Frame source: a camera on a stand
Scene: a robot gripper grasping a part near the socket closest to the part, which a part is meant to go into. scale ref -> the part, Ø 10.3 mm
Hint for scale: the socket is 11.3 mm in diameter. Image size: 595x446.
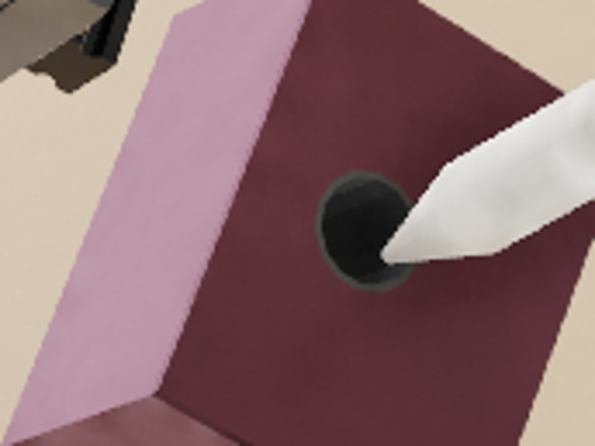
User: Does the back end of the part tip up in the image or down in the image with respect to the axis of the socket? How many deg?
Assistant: up, 5.8°

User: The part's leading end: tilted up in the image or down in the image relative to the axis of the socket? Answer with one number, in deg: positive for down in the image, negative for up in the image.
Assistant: +5.8

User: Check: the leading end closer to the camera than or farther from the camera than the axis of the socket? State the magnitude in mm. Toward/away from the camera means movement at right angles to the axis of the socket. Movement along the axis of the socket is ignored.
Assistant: 0 mm

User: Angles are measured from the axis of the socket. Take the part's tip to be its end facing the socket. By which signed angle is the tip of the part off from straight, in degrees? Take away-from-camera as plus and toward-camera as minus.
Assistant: -5.0°

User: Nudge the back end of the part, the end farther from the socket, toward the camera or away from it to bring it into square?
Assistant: Toward the camera
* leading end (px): [385, 257]
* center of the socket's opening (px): [369, 231]
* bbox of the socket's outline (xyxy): [322, 178, 415, 284]
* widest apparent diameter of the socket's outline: 109 px
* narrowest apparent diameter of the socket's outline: 91 px
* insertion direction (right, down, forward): [-0.54, 0.19, 0.82]
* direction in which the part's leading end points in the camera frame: [-0.57, 0.31, 0.76]
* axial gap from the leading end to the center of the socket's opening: 1 mm
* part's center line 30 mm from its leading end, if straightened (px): [543, 199]
